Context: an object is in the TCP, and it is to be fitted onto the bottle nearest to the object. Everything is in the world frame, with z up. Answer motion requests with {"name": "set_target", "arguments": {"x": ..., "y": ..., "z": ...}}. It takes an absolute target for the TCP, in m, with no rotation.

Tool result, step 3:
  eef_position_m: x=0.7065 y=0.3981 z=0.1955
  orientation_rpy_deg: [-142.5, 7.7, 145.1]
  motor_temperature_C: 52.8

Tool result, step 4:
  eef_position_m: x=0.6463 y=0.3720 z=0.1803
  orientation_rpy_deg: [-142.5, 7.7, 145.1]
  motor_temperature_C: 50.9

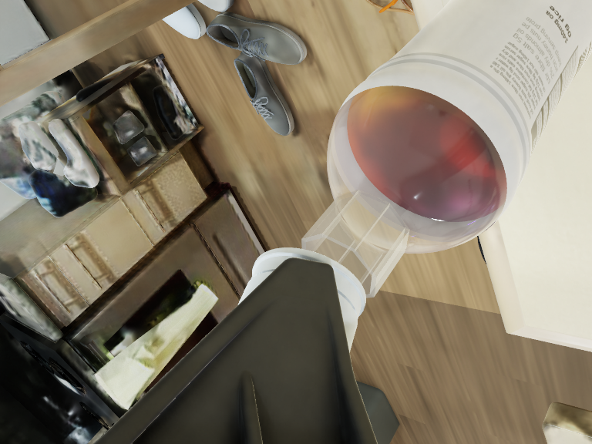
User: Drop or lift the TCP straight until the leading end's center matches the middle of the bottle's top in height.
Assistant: {"name": "set_target", "arguments": {"x": 0.6463, "y": 0.3720, "z": 0.1700}}

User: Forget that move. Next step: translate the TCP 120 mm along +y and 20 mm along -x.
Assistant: {"name": "set_target", "arguments": {"x": 0.6263, "y": 0.4920, "z": 0.1803}}

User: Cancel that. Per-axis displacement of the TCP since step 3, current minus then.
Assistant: x=-0.0602 y=-0.0261 z=-0.0152

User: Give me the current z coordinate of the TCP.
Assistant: 0.1803
